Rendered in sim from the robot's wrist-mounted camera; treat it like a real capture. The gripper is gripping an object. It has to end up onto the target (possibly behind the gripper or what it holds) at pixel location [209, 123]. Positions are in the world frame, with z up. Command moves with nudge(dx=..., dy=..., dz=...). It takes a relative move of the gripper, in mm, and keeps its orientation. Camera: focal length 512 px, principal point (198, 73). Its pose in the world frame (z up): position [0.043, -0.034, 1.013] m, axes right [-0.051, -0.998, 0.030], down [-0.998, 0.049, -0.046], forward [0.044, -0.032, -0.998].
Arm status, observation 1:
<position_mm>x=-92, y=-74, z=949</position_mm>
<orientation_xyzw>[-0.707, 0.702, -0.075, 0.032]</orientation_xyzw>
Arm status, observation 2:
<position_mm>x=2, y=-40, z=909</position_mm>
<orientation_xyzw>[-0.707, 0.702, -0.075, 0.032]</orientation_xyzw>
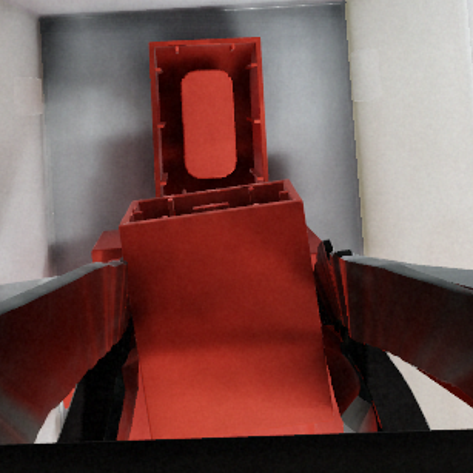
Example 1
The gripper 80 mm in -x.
nudge(dx=-80, dy=0, dz=0)
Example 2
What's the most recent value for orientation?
[-0.707, 0.702, -0.075, 0.032]
